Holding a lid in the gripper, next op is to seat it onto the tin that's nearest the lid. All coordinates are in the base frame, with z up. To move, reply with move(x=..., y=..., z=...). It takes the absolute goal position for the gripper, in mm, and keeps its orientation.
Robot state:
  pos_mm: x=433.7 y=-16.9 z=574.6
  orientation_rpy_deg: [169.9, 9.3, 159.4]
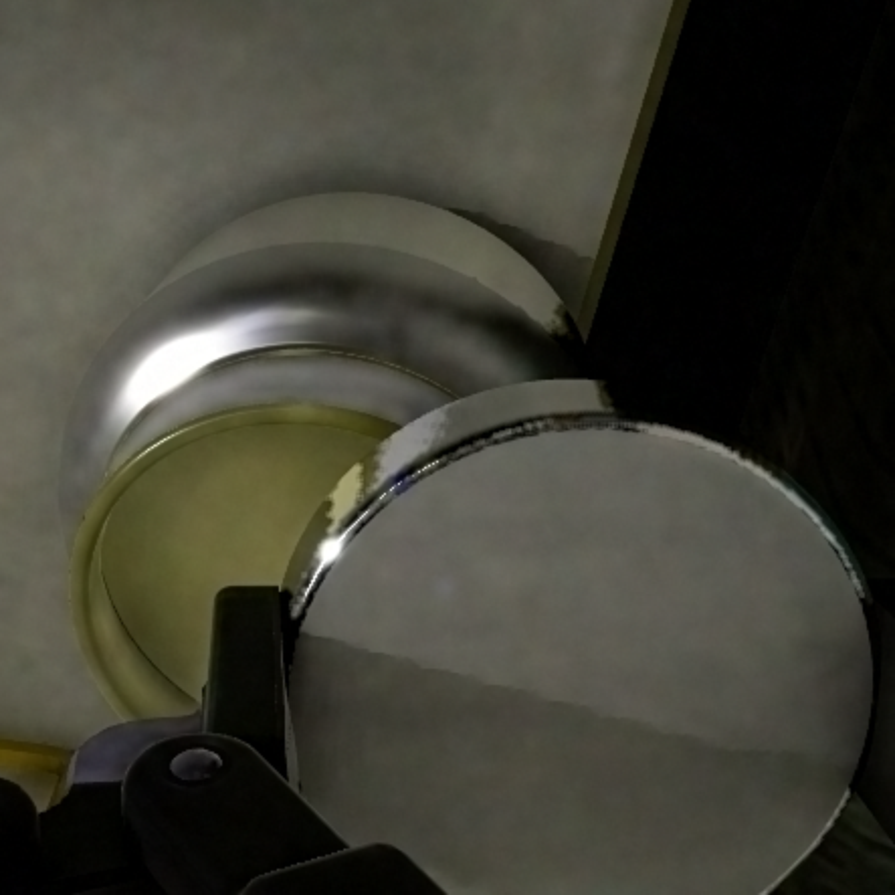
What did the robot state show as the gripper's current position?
x=433.7 y=-16.9 z=574.6

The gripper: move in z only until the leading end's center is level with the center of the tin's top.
move(x=433.7, y=-16.9, z=565.1)
